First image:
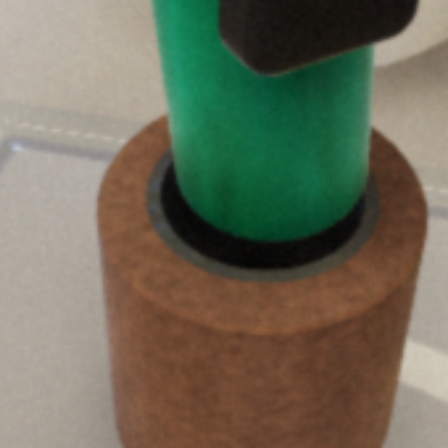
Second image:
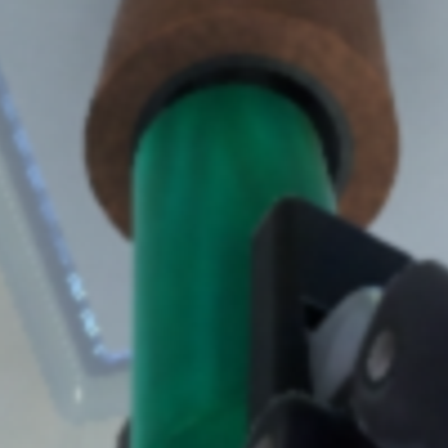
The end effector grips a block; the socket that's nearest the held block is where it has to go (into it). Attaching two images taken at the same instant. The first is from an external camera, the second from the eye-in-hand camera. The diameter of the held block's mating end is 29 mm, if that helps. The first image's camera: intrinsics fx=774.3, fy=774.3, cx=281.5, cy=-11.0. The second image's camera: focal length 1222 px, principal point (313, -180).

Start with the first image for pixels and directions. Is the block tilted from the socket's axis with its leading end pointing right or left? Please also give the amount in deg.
right, 3°

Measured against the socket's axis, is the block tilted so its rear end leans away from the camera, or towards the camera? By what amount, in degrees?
towards, 5°

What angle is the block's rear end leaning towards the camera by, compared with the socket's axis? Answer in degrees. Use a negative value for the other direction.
5

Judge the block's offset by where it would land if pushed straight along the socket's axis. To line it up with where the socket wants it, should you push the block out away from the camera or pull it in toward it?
Pull in

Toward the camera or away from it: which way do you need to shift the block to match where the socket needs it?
Toward

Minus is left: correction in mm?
-1.0 mm

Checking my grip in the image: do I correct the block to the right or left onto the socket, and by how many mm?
Left, 1.0 mm
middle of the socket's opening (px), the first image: (263, 189)
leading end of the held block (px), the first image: (271, 166)
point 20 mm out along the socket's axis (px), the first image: (269, 79)
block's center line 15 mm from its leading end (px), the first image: (270, 89)
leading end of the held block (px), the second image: (228, 163)
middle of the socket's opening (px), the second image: (242, 154)
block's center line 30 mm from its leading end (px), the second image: (242, 301)
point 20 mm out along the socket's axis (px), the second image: (238, 236)
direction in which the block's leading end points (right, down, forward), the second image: [-0.12, -0.33, 0.94]
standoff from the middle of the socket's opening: 2.9 mm
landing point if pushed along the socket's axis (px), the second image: (229, 152)
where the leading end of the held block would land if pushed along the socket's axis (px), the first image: (271, 181)
